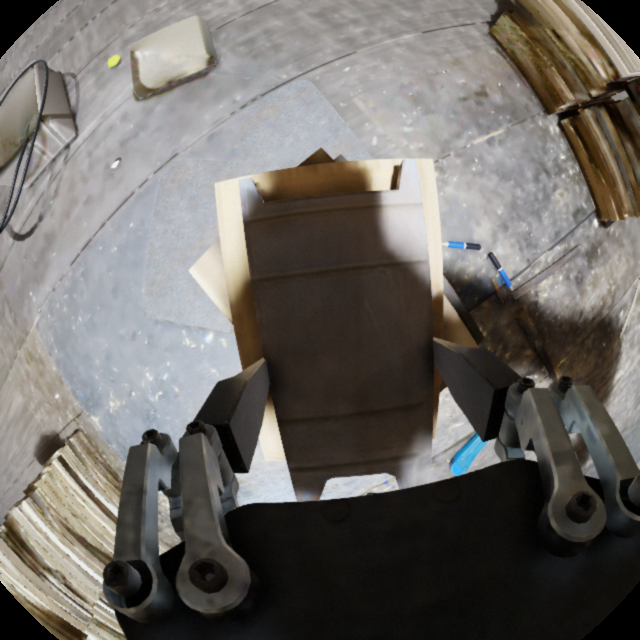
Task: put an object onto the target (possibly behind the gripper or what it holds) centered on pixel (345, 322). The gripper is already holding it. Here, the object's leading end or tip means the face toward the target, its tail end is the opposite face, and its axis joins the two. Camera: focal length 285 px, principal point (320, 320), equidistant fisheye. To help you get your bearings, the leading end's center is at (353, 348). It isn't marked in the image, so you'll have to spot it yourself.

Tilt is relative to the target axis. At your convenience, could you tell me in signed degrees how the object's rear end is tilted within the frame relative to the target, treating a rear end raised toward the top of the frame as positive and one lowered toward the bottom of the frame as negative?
+7°
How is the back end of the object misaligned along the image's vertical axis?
Tilted up
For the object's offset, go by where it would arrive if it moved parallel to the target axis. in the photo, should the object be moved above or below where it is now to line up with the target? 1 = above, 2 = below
1
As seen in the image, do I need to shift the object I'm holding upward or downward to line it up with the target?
upward
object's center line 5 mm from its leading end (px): (354, 349)
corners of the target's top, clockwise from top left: (213, 182), (431, 157), (446, 438), (264, 461)
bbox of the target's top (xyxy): [213, 157, 446, 461]
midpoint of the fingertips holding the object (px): (349, 350)
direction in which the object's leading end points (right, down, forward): [0.03, -0.07, 1.00]
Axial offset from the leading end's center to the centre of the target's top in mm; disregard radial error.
Can't tell exactly from nearly end-on: roughly 13 to 29 mm. A side view would help.
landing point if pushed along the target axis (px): (349, 336)
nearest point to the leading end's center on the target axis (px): (348, 332)
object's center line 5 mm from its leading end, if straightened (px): (354, 351)
